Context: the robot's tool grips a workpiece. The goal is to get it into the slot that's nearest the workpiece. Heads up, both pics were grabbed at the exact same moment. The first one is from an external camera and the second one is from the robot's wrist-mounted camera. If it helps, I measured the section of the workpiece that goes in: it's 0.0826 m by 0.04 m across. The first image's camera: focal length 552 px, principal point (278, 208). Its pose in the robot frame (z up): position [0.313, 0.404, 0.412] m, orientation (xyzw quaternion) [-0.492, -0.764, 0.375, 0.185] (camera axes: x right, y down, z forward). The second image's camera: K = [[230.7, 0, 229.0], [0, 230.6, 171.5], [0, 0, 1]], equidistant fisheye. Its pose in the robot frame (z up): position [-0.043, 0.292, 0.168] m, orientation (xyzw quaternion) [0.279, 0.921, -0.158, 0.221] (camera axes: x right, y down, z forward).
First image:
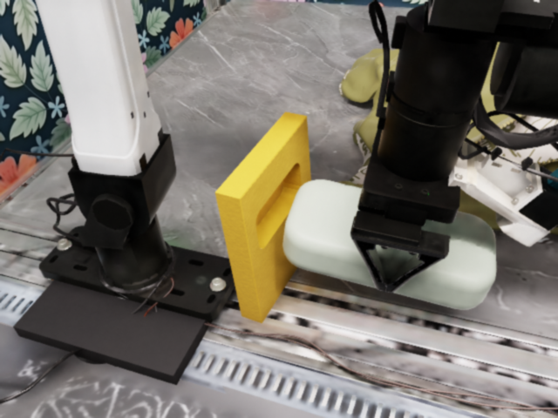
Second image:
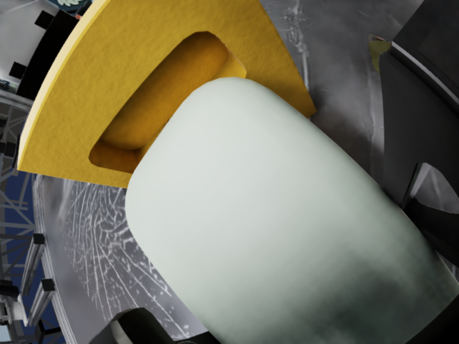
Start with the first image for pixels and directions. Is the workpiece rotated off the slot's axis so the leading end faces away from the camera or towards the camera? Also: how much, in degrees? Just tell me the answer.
Towards, 15 degrees
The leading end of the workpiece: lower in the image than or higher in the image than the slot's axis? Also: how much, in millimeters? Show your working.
Leading end at (289, 216), slot at (280, 204)
Gap along the axis ≈ 10.0 mm
Pushed straight in, it lands at (279, 213)
Its miss has a component of 8.9 px down in the image
Scale that way ≈ 1.14 px/mm
Offset = 8.9 / 1.14 = 7.8 mm
Answer: Lower, 7.8 mm
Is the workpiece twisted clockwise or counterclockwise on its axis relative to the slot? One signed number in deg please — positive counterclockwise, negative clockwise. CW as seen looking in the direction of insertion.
-1
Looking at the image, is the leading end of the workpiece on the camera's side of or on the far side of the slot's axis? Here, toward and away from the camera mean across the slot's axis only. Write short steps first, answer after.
The first image: leading end at (289, 216), slot at (280, 204)
The second image: leading end at (177, 140), slot at (163, 116)
Let g be the gap along the axis, d the offset away from the first image's camera, and s the offset downward in the first image
s ≈ 7.8 mm
In the first image it looks 10.5 mm out along the axis: 0.92 g + 0.39 d = 10.5
In the second image it looks 1.6 mm across the axis (right is positive): 0.97 d - 0.24 s = 1.6
Solving: g = 9.9 mm, d = 3.6 mm
Answer: Far side
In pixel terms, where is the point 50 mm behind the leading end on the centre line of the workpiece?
(346, 230)
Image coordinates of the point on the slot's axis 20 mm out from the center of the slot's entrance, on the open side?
(301, 210)
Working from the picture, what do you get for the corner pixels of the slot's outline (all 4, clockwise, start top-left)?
(299, 158), (302, 194), (260, 253), (254, 217)
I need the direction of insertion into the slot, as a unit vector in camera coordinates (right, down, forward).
[-0.89, -0.24, 0.39]
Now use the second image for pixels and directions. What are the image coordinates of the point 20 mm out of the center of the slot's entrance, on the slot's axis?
(177, 148)
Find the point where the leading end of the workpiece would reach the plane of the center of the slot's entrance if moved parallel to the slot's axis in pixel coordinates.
(170, 126)
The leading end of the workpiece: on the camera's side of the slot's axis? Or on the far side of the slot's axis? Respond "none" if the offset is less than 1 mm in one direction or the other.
Far side
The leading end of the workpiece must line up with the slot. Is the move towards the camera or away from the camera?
Towards
